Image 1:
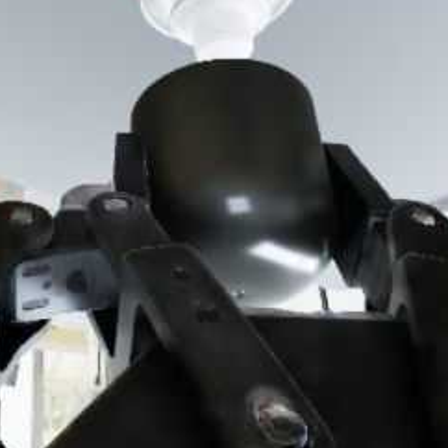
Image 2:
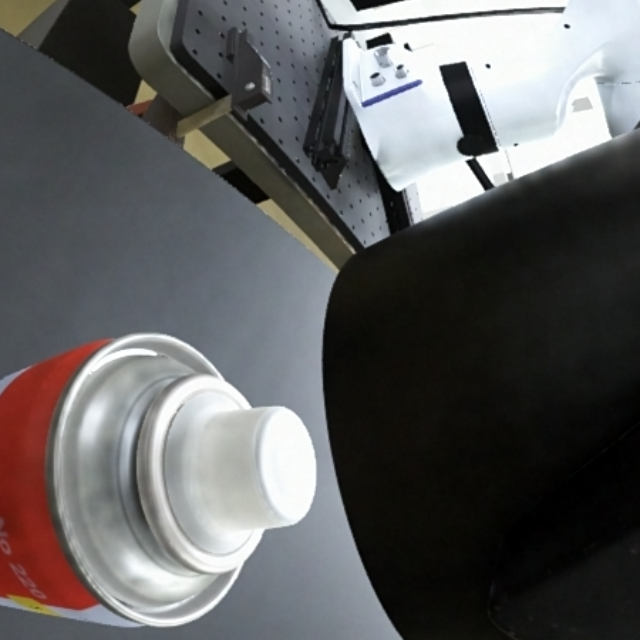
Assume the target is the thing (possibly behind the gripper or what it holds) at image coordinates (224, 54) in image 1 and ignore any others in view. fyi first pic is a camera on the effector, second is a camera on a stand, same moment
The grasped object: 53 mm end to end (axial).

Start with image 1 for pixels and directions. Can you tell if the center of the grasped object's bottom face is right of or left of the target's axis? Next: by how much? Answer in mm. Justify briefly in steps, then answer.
Leading end at (220, 122), target at (224, 54)
Gap along the axis ≈ 25.3 mm
Pushed straight on, it lands at (211, 50)
Its miss has a component of 11.8 px left
Scale that way ≈ 3.31 px/mm
Offset = 11.8 / 3.31 = 3.6 mm
=> Left, 3.6 mm
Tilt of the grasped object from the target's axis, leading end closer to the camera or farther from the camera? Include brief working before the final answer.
If it were straight, the grasped object would be seen about 62° from end-on
It's seen about 50° from end-on
Its rear end leans 62 - 50 = 12° closer to the camera, so its leading end points farther from the camera
=> Farther
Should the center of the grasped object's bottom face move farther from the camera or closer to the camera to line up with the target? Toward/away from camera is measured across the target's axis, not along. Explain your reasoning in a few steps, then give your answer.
Image 1: leading end at (220, 122), target at (224, 54)
Image 2: leading end at (455, 453), target at (291, 465)
Let g be the gap along the axis, d the offset away from image 1's camera, and s the offset to the right in image 1
s ≈ -3.6 mm
In image 1 it looks 19.3 mm out along the axis: 0.83 g + 0.55 d + 0.01 s = 19.3
In image 2 it looks 0.8 mm across the axis (down is positive): 0.64 d - 0.77 s = 0.8
Solving: g = 25.3 mm, d = -3.1 mm
=> Farther
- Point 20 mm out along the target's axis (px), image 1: (231, 110)
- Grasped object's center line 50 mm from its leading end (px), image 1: (237, 282)
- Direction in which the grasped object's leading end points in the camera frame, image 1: [0.03, -0.79, 0.61]
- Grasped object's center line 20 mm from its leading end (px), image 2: (615, 411)
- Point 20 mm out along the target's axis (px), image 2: (423, 450)
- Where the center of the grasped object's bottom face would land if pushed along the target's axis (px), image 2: (275, 472)
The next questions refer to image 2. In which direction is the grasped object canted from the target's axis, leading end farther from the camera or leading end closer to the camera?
Farther
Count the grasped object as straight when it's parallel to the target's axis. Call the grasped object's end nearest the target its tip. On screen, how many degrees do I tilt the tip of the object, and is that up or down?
7°, up
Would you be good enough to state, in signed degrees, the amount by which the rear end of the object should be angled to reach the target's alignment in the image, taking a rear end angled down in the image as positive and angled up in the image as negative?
+7°
